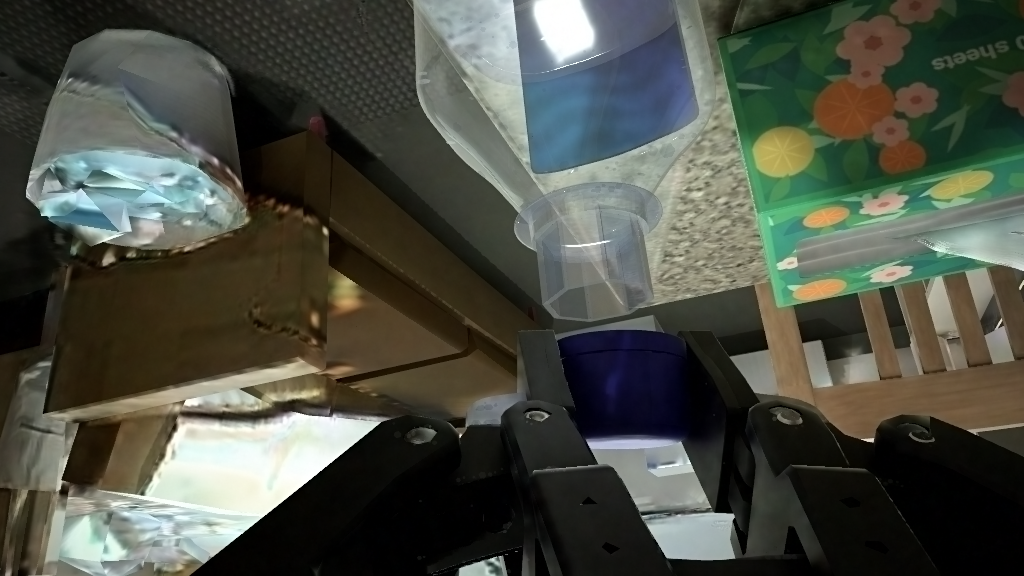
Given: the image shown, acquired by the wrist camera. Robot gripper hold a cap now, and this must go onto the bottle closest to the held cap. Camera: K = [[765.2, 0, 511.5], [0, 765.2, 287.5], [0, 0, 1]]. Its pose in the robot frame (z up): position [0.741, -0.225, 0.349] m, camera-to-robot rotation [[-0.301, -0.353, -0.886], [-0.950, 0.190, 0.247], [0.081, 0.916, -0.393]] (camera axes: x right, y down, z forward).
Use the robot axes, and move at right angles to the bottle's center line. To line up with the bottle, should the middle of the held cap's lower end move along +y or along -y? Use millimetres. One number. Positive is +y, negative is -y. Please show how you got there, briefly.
Move right ≈ -2.5 mm, along [-0.14, -0.99, 0.00]
Move to the far side ≈ -7.4 mm, along [-0.99, 0.14, 0.00]
y: -2.5 × -0.99 + -7.4 × 0.14 = 1.4 mm
So: +1.4
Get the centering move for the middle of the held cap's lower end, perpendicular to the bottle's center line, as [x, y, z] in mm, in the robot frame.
[7.7, 1.4, 0.0]
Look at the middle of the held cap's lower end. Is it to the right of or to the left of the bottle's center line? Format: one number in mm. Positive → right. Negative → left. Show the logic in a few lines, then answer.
Leading end at [616, 346], bottle at [598, 301]
Gap along the axis ≈ 7.9 mm
Pushed straight on, it lands at [611, 312]
Its miss has a component of 11.7 px right
Scale that way ≈ 4.67 px/mm
Offset = 11.7 / 4.67 = 2.5 mm
So: +2.5
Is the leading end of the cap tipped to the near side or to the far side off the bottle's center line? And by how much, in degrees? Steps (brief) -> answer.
Leading end at [616, 346]
20 mm back along its center line: [620, 440]
If it were straight, that would be at [629, 438]
The difference has a component of 1.5 px to the far side
At about 0.96 px/mm, that's 1.5 / 0.96 = 1.6 mm
Its rear end leans asin(1.6 / 20) = 5° that way, so its leading end points to the near side
So: 5° to the near side
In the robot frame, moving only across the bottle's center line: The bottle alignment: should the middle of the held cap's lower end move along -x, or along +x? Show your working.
Move right ≈ -2.5 mm, along [-0.14, -0.99, 0.00]
Move to the far side ≈ -7.4 mm, along [-0.99, 0.14, 0.00]
x: -2.5 × -0.14 + -7.4 × -0.99 = 7.7 mm
So: +x
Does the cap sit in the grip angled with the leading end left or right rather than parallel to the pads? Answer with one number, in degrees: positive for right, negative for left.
+1
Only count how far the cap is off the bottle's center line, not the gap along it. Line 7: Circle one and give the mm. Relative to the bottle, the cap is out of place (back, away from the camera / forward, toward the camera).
Back, away from the camera, 7.4 mm
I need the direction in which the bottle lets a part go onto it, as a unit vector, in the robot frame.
[0.00, 0.00, -1.00]
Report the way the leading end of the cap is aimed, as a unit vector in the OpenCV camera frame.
[0.00, -0.95, 0.31]
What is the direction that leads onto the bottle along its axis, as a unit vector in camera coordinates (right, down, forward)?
[-0.08, -0.92, 0.39]
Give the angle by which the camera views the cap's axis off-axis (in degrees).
77
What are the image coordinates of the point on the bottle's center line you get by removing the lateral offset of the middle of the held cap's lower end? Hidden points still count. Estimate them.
[603, 337]
